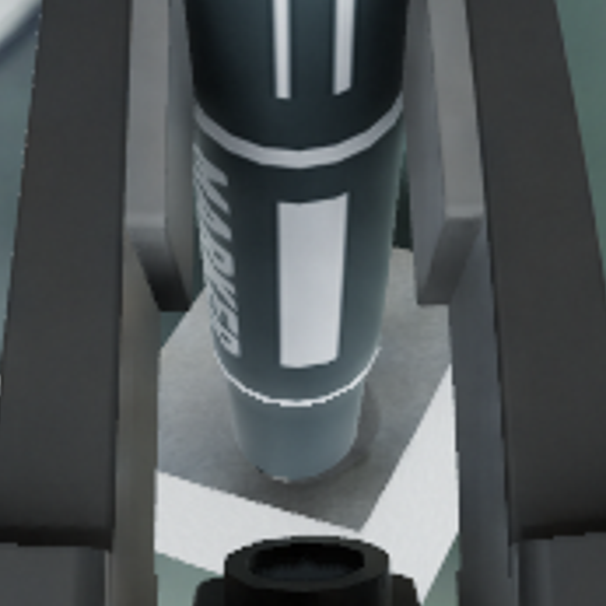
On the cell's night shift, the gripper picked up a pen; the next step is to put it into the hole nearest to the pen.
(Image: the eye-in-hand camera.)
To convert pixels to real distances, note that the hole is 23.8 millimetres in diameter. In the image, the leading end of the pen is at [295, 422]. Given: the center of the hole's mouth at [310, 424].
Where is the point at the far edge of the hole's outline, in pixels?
[289, 377]
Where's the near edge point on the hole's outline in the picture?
[333, 475]
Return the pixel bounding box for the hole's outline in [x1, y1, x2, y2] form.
[242, 369, 380, 482]
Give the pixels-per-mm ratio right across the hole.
6.0
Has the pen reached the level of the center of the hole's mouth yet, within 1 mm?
no
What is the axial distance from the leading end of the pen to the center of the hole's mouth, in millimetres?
9.1
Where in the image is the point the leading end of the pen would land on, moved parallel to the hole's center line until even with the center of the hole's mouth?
[309, 453]
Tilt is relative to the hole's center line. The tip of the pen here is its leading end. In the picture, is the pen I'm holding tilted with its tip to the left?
Yes
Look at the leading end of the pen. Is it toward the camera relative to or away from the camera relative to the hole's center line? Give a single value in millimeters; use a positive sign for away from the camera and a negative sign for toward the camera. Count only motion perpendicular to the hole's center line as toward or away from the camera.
-5.7
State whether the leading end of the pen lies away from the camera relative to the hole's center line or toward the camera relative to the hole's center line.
toward
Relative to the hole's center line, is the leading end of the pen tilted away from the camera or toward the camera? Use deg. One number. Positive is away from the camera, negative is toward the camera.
19
